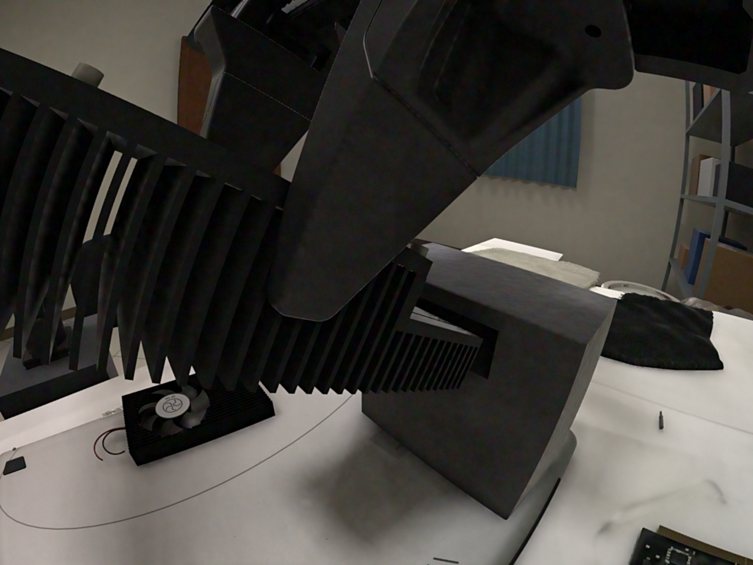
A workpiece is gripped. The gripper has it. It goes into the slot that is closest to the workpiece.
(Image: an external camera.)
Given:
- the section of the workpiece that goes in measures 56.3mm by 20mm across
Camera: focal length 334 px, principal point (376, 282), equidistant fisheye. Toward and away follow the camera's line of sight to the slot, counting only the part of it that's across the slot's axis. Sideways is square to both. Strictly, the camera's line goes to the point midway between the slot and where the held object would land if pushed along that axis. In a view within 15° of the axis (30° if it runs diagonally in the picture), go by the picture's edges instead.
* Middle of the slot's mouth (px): (434, 327)
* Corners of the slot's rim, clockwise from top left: (388, 283), (498, 330), (487, 379), (386, 324)
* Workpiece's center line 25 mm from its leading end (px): (373, 324)
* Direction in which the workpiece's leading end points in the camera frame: [0.62, 0.24, 0.74]
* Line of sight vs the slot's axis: 46 degrees
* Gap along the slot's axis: 9 mm
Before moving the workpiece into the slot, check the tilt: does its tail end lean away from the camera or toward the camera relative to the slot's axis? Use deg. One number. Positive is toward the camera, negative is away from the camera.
22
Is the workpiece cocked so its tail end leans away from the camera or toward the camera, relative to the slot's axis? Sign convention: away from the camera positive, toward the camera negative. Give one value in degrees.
-22
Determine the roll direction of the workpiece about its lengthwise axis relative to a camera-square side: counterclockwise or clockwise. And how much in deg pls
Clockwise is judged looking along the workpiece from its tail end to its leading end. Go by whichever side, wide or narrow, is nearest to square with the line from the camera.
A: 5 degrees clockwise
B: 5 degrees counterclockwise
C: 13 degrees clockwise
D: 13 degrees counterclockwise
C
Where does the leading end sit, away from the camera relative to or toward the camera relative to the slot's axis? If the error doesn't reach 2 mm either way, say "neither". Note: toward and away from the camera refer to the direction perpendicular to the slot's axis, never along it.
Away
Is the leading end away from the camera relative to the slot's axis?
Yes
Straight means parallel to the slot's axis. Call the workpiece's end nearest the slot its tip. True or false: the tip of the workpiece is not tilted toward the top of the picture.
True
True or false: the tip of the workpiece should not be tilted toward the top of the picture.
False
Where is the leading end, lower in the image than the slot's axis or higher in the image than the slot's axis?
Higher
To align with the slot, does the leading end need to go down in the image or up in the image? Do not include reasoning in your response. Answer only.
Down
